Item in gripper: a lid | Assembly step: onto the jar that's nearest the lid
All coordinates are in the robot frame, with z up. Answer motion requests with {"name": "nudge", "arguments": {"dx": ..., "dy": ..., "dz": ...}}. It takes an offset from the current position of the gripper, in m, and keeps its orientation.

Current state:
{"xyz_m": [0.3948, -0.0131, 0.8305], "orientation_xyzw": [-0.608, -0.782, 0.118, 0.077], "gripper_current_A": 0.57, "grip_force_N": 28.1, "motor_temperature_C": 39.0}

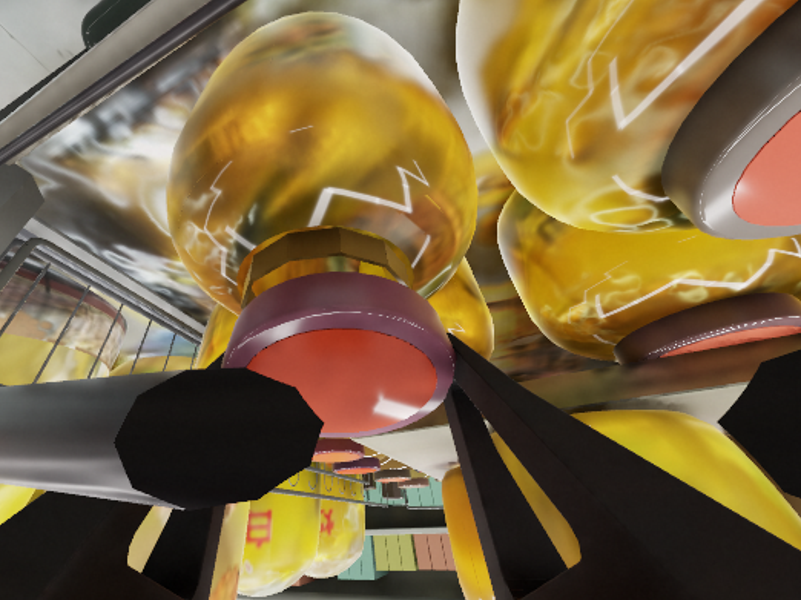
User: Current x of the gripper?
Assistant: 0.3948
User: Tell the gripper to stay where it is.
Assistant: {"name": "nudge", "arguments": {"dx": 0.0000, "dy": 0.0000, "dz": 0.0000}}
